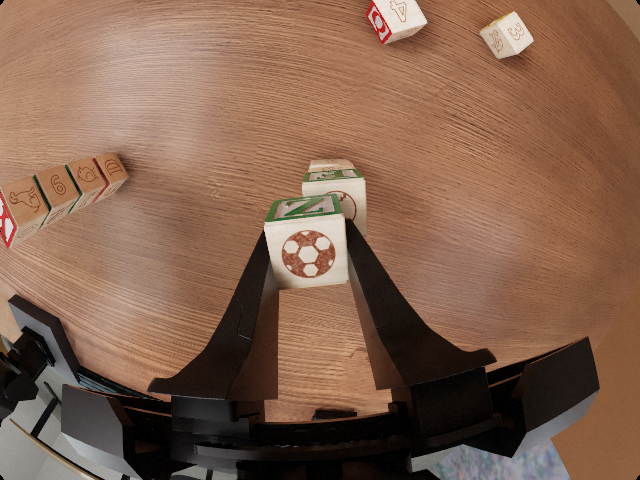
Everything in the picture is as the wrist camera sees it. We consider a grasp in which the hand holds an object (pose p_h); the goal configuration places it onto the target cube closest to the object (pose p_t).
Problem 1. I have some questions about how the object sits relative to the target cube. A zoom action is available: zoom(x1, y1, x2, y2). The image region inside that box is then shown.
zoom(230, 90, 410, 270)
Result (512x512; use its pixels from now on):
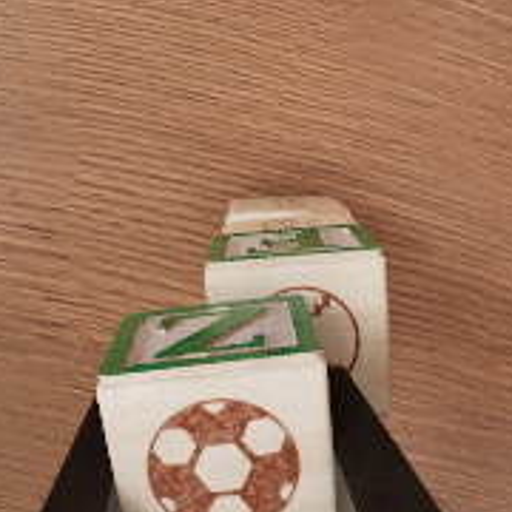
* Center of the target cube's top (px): x=301, y=343
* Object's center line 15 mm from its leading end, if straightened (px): x=223, y=422
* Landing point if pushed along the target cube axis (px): x=225, y=385
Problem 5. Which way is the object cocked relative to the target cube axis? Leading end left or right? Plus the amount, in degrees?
0.3° left
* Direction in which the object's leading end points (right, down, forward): [-0.02, -0.41, 0.91]
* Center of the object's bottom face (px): x=225, y=387
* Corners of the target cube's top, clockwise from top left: x=202, y=263, x=387, y=247, x=393, y=418, x=221, y=434
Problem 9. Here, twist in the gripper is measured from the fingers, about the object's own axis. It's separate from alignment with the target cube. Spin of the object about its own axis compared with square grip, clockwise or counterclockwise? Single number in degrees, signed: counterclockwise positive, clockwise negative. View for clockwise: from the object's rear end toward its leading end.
0.0
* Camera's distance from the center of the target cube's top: 12.8 cm
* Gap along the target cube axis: 0.9 mm
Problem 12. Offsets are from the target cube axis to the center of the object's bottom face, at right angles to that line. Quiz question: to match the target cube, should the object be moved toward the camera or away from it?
Toward it
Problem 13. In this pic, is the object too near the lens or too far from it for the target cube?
Too far
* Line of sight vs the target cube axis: 17.7°
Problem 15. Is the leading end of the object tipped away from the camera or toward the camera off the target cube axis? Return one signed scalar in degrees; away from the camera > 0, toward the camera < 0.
-1.1
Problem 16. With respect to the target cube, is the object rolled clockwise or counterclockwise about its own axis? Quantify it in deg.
1.3° counterclockwise
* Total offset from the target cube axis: 14.7 mm
